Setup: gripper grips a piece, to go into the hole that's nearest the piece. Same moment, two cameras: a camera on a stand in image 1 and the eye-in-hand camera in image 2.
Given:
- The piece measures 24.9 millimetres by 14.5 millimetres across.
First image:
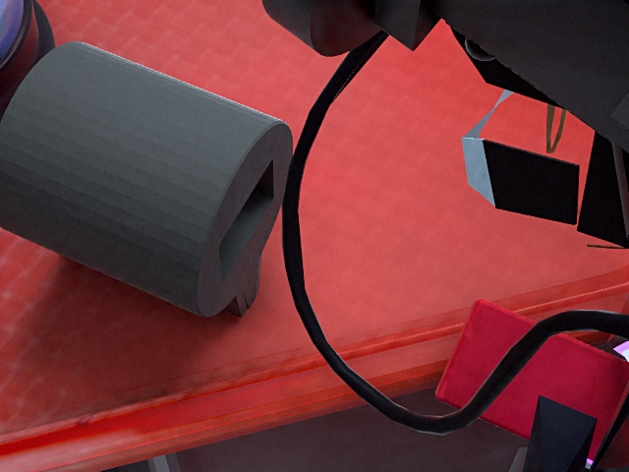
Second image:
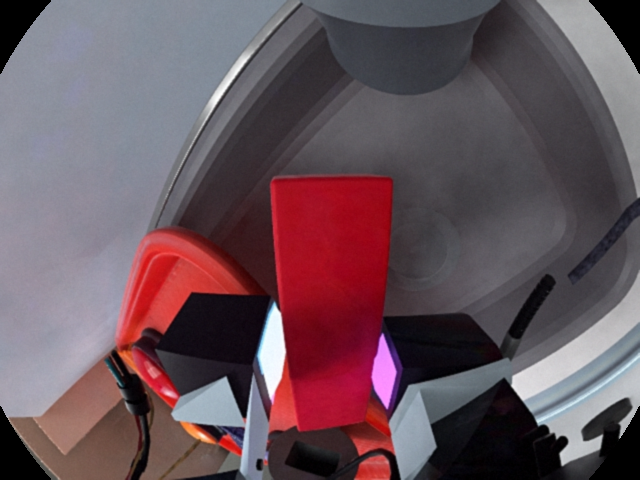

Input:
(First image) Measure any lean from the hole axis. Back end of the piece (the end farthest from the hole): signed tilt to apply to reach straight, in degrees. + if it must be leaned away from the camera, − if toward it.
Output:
-6°
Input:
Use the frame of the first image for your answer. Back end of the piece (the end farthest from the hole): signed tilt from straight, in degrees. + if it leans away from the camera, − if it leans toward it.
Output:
6°
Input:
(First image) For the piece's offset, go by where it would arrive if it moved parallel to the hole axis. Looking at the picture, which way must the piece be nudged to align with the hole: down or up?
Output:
Up
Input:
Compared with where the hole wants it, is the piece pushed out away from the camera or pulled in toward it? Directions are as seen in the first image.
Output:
Pushed out
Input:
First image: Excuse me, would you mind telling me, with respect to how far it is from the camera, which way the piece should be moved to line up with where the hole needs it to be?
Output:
Nearer the camera
